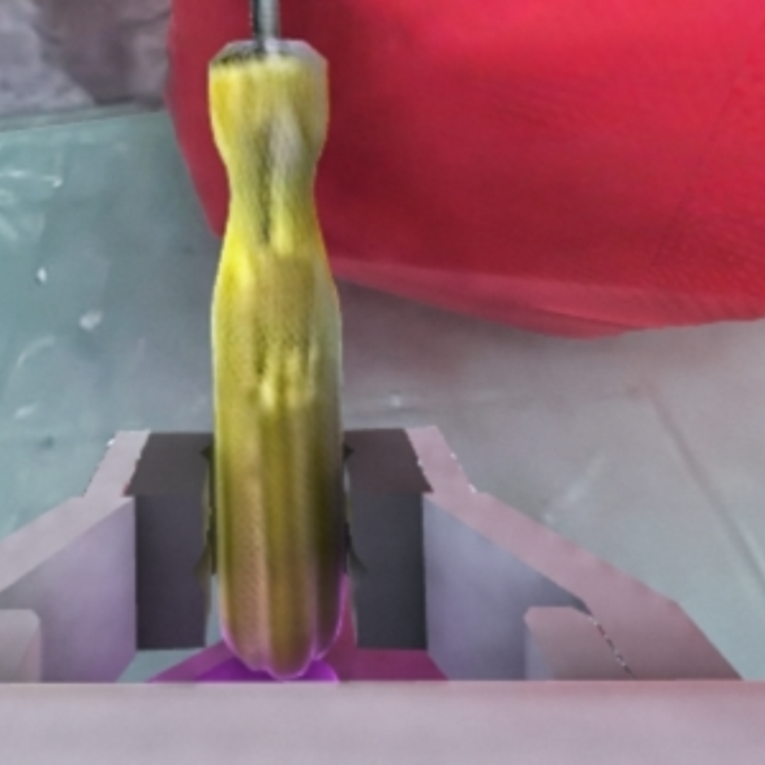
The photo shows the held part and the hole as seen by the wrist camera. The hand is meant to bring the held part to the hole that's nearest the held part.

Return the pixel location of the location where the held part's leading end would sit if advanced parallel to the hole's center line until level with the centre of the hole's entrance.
(283, 666)
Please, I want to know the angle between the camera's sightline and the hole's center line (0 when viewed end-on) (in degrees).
64 deg
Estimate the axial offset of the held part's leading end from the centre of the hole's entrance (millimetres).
4 mm
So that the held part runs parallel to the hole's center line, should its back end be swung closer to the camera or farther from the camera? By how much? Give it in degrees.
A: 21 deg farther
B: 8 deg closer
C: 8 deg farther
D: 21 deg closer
A
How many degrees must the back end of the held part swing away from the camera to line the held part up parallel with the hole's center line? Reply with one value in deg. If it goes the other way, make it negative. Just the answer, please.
+21
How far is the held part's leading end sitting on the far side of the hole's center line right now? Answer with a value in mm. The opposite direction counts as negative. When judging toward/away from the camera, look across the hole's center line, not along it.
+6
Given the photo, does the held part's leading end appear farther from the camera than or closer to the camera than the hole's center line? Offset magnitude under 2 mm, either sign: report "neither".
farther
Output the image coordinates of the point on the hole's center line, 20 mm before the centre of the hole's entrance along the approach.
(241, 514)
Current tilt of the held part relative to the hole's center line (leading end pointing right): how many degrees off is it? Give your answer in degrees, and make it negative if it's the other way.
-4
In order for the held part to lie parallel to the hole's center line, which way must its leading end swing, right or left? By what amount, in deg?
right, 4 deg
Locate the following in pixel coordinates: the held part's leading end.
(280, 632)
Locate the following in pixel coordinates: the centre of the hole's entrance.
(257, 699)
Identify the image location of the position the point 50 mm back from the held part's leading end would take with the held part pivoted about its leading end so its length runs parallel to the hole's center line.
(243, 269)
